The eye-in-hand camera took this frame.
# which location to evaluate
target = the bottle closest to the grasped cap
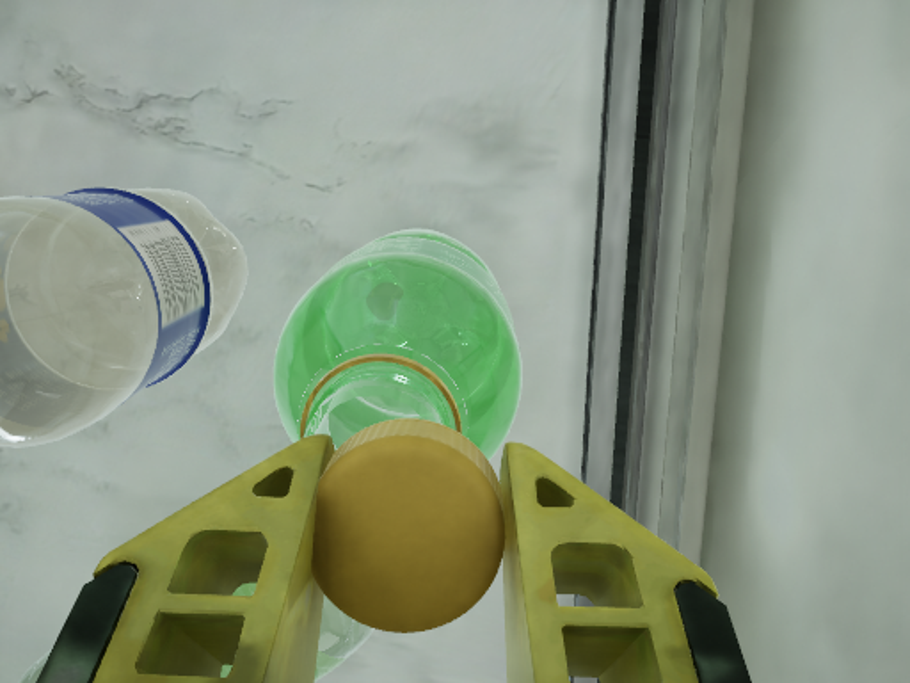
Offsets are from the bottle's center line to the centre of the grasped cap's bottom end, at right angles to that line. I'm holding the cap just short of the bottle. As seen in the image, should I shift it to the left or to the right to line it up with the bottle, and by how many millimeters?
To the left, 7.5 mm

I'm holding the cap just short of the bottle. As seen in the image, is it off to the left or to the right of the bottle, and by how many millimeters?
To the right, 7.5 mm

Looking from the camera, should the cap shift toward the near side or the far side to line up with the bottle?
Near side

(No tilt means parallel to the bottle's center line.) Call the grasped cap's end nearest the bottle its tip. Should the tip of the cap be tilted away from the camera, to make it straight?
No

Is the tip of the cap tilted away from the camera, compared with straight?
Yes

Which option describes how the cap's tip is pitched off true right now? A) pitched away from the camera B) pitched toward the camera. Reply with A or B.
A
